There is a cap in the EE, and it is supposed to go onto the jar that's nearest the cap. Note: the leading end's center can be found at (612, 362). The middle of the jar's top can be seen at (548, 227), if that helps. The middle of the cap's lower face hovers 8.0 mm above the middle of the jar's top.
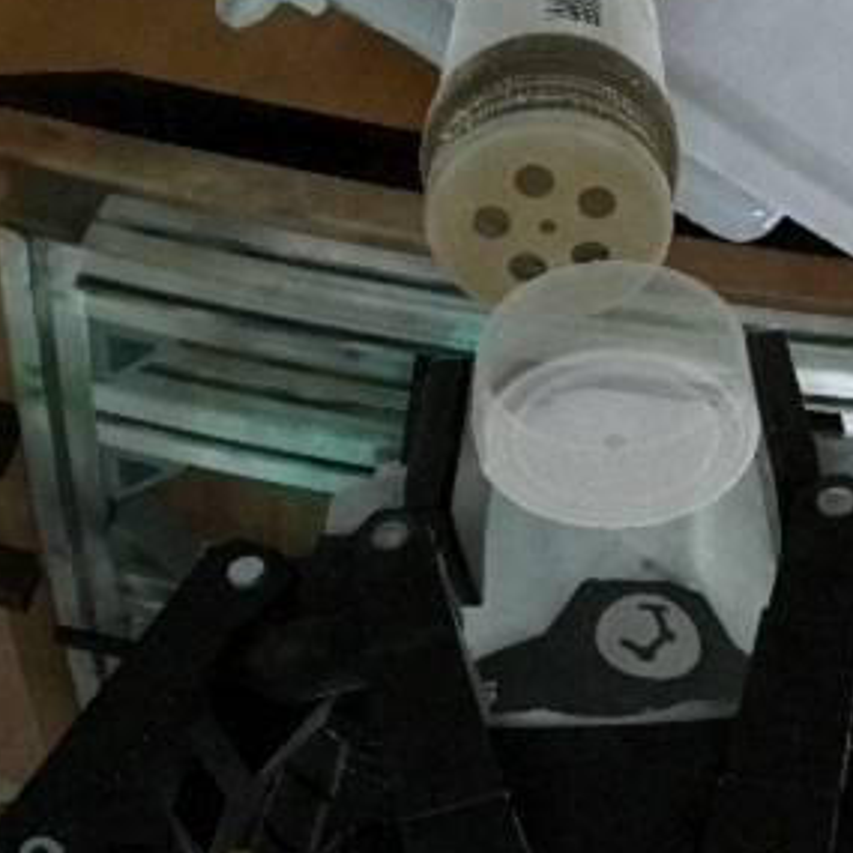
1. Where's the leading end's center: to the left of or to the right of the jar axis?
right
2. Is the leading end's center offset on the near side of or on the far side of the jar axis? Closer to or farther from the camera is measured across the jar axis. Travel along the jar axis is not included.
far side
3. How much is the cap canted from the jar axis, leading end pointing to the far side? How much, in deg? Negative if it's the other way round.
-3
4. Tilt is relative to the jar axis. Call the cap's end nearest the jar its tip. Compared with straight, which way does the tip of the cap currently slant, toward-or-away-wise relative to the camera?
Toward the camera
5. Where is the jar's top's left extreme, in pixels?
(422, 228)
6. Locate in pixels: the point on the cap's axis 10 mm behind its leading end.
(613, 407)
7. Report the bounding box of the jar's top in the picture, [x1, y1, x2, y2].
[422, 120, 673, 322]
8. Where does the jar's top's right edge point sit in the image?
(674, 225)
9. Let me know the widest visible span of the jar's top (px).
252 px
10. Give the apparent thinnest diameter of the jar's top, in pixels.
202 px
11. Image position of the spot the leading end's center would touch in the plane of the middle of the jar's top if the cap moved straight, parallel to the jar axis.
(610, 331)
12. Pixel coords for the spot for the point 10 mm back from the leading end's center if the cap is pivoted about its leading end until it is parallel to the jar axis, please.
(614, 405)
